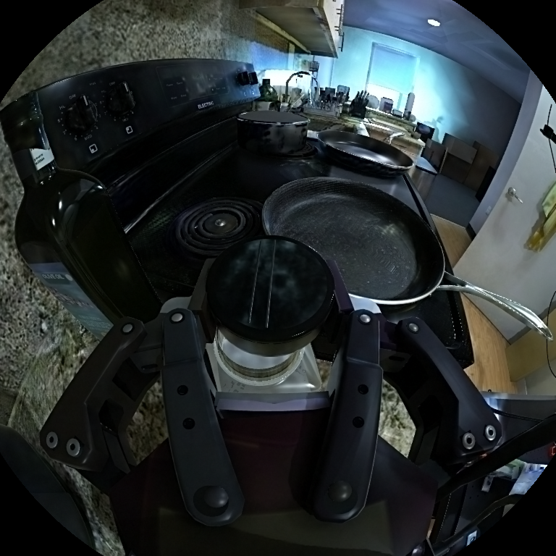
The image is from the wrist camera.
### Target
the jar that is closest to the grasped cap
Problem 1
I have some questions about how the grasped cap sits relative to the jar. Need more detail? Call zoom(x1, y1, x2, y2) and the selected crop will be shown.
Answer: zoom(230, 200, 440, 410)
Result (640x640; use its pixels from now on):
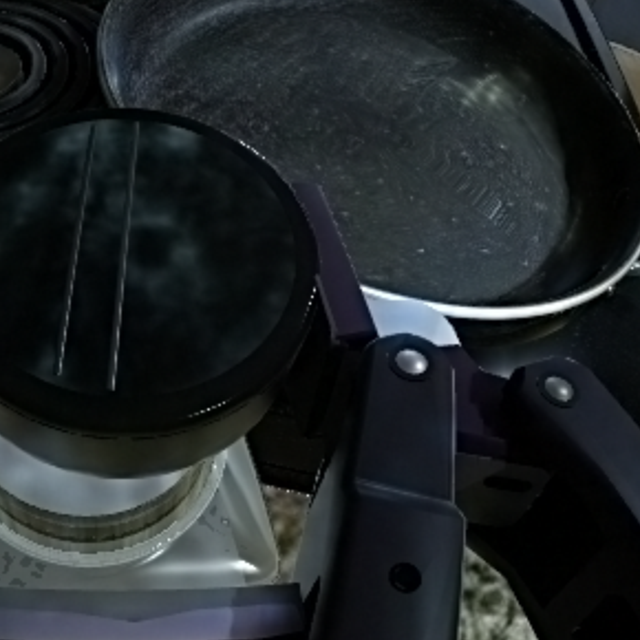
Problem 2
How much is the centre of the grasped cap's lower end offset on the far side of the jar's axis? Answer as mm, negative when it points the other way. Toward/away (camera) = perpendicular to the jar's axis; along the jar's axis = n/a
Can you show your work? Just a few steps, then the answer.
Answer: Leading end at (120, 313), jar at (86, 393)
Gap along the axis ≈ 20.0 mm
Pushed straight on, it lands at (118, 374)
Its miss has a component of 19.3 px farther from the camera
Scale that way ≈ 4.9 px/mm
Offset = 19.3 / 4.9 = 3.9 mm
Answer: 3.9
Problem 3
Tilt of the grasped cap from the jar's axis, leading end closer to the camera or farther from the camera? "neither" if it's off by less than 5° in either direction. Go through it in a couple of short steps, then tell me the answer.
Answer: If it were straight, the grasped cap would be seen about 34° from end-on
It's seen about 32° from end-on
Its top leans 34 - 32 = 2° closer to the camera, so its leading end points farther from the camera
Answer: neither
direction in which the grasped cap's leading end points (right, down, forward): [-0.05, 0.61, 0.79]
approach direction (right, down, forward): [-0.05, 0.64, 0.77]
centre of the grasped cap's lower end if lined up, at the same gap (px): (83, 334)
